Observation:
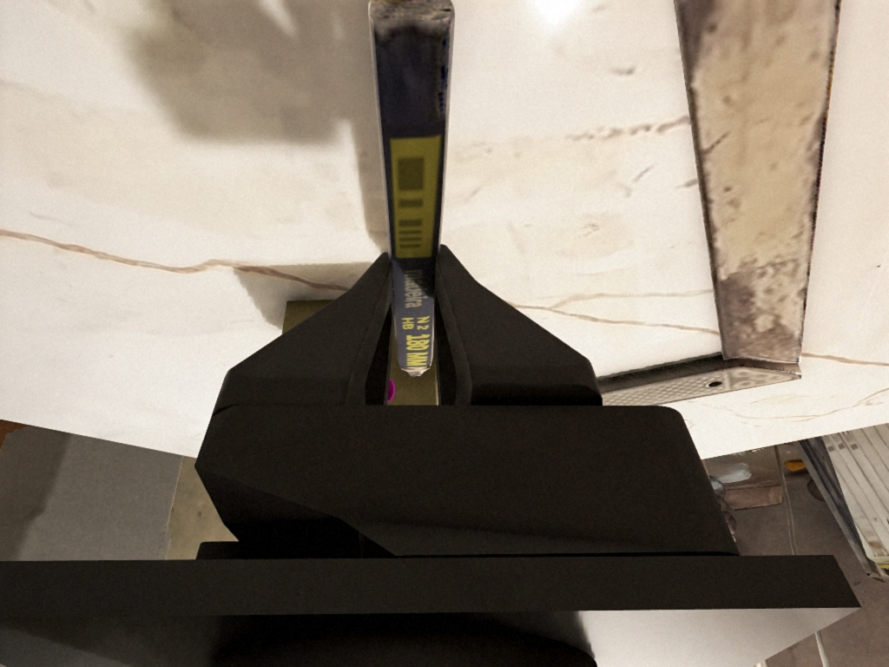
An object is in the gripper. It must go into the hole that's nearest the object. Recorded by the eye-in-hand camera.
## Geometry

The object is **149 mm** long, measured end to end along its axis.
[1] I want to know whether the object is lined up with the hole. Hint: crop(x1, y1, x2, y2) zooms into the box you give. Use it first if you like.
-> crop(340, 270, 550, 480)
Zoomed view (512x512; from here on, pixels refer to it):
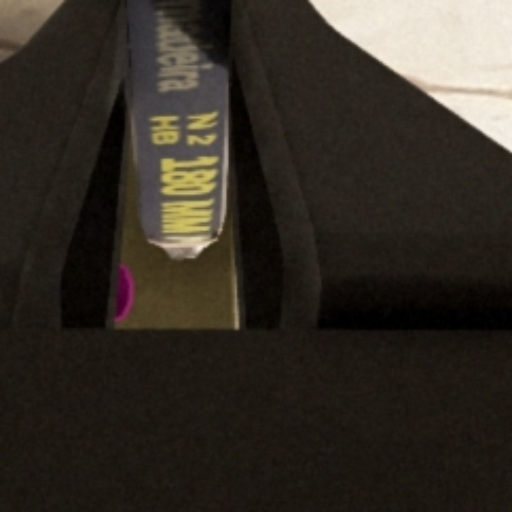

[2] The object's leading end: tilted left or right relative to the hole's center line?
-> Left

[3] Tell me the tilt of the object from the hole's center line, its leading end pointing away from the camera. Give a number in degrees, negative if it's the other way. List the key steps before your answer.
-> Leading end at (183, 255)
50 mm back along its center line: (182, 112)
If it were straight, that would be at (151, 98)
The difference has a component of 21.3 px towards the camera
At about 6.41 px/mm, that's 21.3 / 6.41 = 3.3 mm
Its rear end leans asin(3.3 / 50) = 4° that way, so its leading end points away from the camera
So: 4

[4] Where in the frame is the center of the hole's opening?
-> (81, 293)

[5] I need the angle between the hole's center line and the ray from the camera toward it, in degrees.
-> 25

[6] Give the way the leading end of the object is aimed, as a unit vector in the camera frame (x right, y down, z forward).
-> [-0.05, 0.45, 0.89]

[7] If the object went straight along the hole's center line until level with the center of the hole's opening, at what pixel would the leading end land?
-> (187, 274)

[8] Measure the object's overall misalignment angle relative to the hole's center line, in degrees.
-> 5
